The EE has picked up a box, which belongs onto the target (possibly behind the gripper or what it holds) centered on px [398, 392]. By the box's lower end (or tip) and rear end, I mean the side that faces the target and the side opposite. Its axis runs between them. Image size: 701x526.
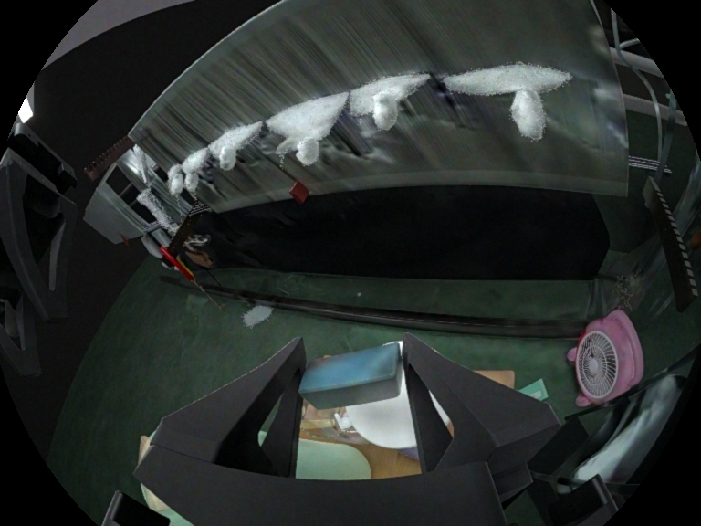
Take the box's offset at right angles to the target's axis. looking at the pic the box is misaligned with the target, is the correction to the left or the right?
to the right
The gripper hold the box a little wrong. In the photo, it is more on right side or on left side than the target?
Left side
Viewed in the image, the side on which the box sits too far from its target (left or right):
Left
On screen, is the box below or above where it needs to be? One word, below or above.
below
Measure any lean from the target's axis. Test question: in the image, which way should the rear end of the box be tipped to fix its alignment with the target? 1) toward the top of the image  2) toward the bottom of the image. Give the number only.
2
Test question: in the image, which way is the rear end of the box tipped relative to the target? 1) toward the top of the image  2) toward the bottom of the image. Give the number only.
1
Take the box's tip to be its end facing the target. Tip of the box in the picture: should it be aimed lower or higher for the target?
higher
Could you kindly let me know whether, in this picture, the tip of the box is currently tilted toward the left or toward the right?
The tip is tilted toward the left.
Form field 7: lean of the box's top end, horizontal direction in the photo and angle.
Right, 6°
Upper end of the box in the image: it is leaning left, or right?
right
